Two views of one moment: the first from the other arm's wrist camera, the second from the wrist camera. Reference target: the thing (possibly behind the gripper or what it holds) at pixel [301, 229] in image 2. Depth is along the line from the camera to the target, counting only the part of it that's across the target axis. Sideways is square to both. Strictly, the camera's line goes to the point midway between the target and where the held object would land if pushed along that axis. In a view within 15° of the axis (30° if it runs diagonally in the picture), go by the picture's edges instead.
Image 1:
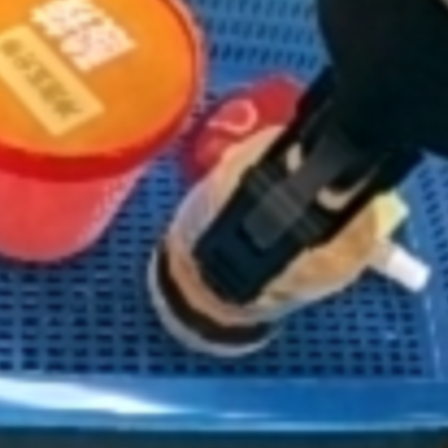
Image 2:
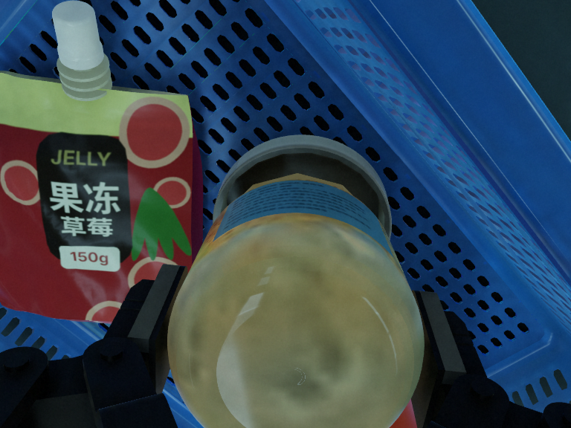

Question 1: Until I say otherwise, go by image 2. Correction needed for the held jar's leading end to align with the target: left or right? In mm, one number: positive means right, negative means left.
0.8
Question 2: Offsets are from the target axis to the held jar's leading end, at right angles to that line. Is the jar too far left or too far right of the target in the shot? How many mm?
Left, 0.8 mm
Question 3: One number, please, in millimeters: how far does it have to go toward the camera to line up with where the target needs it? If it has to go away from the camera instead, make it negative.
+3.4 mm
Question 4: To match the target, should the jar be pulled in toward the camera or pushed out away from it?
Pulled in
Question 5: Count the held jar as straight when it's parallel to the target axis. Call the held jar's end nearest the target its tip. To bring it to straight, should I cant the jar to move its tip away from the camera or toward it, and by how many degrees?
Tip toward the camera, 11°
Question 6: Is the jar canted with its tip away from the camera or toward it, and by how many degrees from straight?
Tip away from the camera, 11°
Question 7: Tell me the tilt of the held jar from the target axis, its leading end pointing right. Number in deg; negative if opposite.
-1
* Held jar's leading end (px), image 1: (230, 256)
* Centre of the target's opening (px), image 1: (226, 276)
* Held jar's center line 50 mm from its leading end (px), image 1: (284, 220)
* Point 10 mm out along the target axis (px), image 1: (232, 266)
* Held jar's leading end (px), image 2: (297, 256)
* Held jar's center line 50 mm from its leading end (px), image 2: (295, 322)
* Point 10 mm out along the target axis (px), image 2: (300, 243)
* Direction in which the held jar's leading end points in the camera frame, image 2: [0.03, -0.30, 0.95]
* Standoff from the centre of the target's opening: 14.0 mm
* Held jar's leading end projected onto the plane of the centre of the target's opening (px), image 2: (298, 237)
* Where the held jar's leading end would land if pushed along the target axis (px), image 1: (221, 270)
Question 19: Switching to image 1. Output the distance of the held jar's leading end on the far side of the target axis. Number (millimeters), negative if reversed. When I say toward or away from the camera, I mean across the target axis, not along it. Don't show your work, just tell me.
1.2
